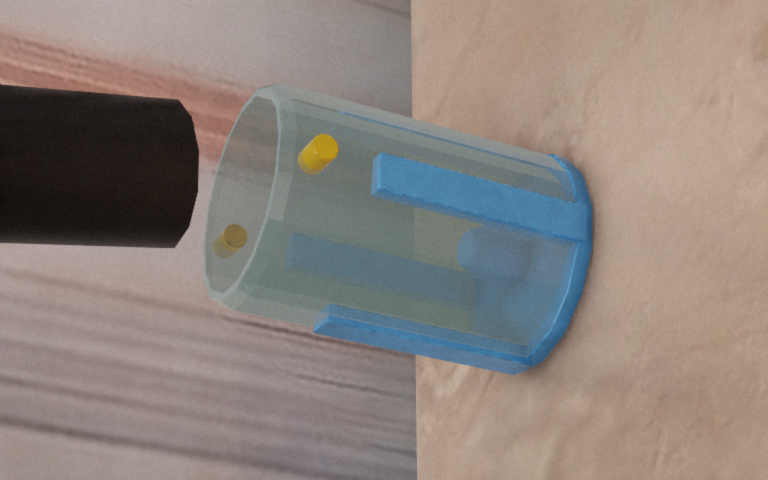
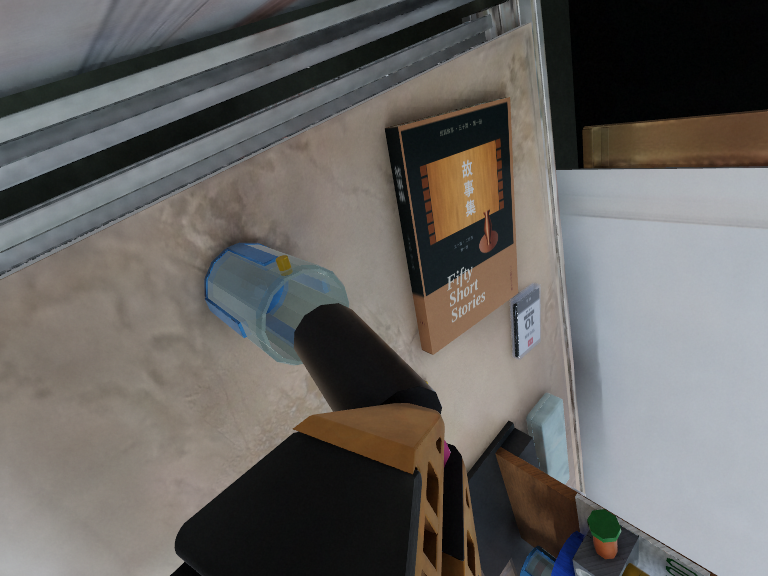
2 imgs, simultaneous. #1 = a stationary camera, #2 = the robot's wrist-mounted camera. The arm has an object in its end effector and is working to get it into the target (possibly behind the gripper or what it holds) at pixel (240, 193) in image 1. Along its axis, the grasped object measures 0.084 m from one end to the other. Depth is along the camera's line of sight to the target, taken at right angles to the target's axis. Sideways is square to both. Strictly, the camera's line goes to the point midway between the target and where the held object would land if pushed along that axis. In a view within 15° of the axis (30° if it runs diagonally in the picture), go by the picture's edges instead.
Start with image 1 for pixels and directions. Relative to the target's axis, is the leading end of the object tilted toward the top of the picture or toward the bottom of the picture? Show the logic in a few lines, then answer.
Leading end at [170, 174]
30 mm back along its center line: [34, 166]
If it were straight, that would be at [33, 141]
The difference has a component of 24.2 px toward the bottom of the picture
At about 4.79 px/mm, that's 24.2 / 4.79 = 5.1 mm
Its rear end leans asin(5.1 / 30) = 10° that way, so its leading end points toward the top of the picture
Answer: Up

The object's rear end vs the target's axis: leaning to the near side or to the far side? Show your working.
If it were straight, the object would be seen about 77° from end-on
It's seen about 68° from end-on
Its rear end leans 77 - 68 = 9° to the near side, so its leading end points to the far side
Answer: Near side

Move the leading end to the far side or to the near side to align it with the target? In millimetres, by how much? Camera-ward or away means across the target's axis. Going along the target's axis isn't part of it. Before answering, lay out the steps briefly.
Image 1: leading end at [170, 174], target at [240, 193]
Image 2: leading end at [327, 334], target at [308, 317]
Let g be the gap along the axis, d the offset away from image 1's camera, and s the offset downward in image 1
s ≈ -0.3 mm
In image 1 it looks 15.6 mm out along the axis: 0.96 g + 0.27 d = 15.6
In image 2 it looks 3.0 mm across the axis (down is positive): -0.88 d + 0.47 s = 3.0
Solving: g = 17.3 mm, d = -3.6 mm
Answer: 3.6 mm to the far side
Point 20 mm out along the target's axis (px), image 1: [154, 172]
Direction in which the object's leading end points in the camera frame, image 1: [0.87, 0.03, 0.50]
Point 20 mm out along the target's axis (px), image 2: [330, 329]
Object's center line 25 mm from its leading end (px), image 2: [349, 362]
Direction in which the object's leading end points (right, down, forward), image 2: [-0.48, -0.37, 0.80]
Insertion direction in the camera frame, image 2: [-0.64, -0.22, 0.73]
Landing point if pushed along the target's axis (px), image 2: [308, 324]
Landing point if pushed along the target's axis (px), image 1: [244, 192]

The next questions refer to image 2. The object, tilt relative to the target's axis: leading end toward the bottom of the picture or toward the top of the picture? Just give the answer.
Up

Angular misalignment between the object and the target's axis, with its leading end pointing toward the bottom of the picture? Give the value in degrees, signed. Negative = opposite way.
-12
